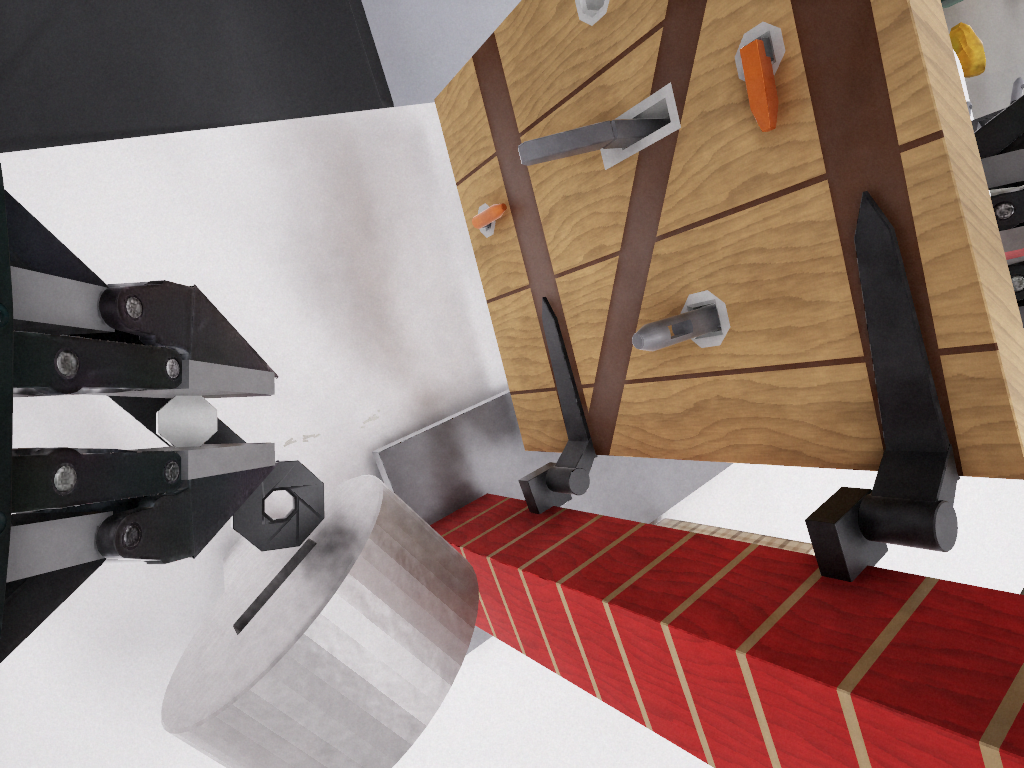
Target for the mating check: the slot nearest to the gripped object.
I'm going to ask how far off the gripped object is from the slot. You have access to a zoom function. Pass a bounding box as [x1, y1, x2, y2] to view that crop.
[40, 358, 450, 768]
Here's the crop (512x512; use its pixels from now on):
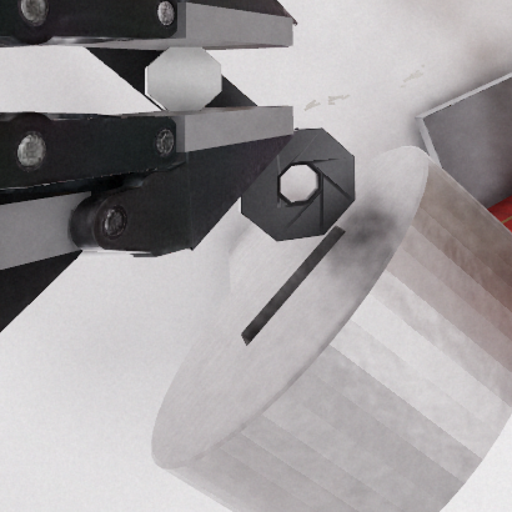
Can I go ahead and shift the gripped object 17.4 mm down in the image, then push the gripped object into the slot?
Yes. It's already straight, so go ahead.
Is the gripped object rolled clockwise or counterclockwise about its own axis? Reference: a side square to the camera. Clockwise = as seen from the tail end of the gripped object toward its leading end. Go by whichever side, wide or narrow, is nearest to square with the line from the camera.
counterclockwise
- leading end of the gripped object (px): (337, 216)
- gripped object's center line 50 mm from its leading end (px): (174, 77)
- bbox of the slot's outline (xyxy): [240, 224, 346, 346]
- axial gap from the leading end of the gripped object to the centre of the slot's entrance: 2.1 mm
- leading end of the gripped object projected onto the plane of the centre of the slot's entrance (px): (344, 221)
